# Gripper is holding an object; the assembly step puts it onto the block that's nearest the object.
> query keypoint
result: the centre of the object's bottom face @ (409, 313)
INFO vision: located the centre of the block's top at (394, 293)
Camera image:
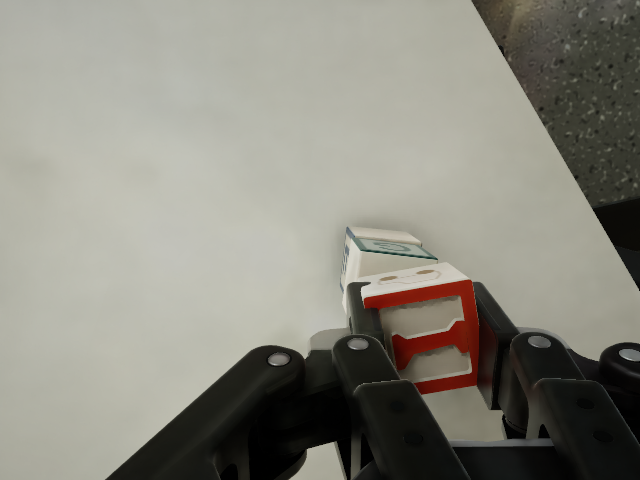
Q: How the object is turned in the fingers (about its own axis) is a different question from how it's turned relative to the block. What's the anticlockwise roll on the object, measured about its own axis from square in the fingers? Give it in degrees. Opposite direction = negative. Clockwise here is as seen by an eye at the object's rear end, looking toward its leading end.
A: 10
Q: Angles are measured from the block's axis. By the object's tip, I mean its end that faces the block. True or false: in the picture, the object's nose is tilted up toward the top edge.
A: False
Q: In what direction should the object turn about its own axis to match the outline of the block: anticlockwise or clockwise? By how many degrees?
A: Clockwise, 18 deg
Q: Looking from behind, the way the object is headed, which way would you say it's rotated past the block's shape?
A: Counterclockwise.
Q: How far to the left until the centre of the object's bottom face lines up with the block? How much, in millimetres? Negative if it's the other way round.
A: 0
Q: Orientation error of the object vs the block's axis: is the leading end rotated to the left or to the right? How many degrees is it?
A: Right, 4 deg
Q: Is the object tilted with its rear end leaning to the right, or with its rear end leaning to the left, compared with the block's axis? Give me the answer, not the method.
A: Left
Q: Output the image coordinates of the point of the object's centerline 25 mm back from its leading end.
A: (422, 335)
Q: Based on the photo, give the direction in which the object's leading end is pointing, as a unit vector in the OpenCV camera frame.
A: [0.01, -0.12, 0.99]
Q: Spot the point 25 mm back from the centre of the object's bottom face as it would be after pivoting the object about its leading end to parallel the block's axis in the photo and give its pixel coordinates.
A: (429, 340)
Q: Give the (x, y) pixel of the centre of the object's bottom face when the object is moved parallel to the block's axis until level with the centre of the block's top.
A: (393, 292)
